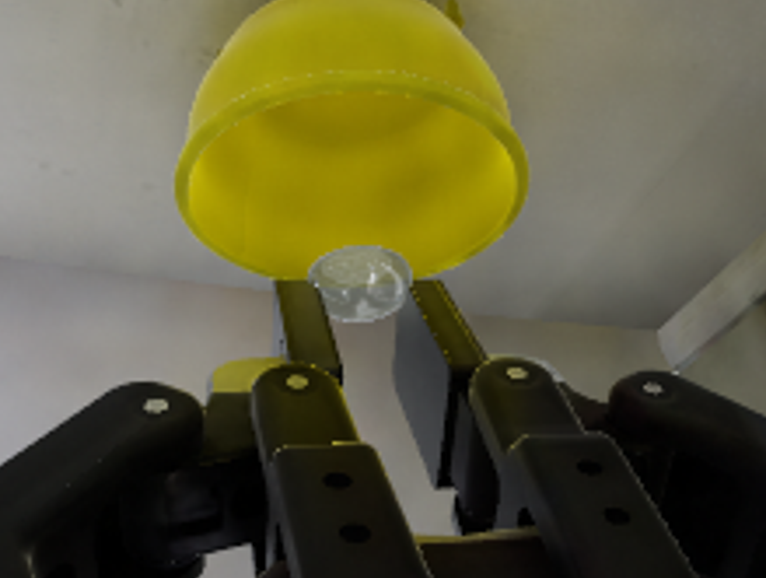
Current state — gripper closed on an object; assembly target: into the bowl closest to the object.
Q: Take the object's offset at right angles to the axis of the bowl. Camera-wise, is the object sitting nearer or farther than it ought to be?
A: farther
